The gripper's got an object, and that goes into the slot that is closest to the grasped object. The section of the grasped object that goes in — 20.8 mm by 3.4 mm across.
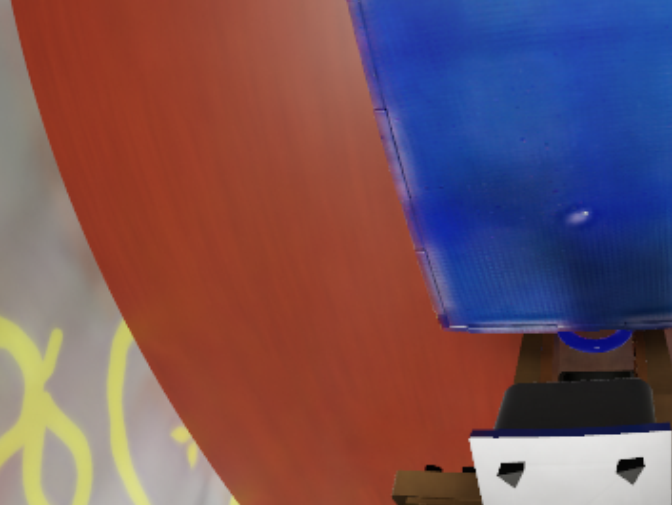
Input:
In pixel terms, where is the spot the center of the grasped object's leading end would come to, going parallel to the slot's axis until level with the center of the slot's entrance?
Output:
[598, 373]
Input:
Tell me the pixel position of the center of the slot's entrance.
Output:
[598, 378]
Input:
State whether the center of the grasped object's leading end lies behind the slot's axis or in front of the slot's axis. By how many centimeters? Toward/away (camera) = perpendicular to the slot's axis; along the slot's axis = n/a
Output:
0.2 cm behind
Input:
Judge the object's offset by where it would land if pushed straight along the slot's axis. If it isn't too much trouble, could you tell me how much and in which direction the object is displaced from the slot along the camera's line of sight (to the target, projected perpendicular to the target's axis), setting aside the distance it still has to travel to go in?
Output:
2 mm away from the camera
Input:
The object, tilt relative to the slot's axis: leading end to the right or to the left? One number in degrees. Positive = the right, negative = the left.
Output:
-1
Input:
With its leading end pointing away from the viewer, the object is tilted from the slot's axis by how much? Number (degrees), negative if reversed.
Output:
-10
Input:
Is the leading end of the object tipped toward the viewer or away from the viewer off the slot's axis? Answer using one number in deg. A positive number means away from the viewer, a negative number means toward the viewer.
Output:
-10
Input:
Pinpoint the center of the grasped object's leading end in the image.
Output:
[596, 350]
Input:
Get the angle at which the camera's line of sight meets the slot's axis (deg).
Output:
24
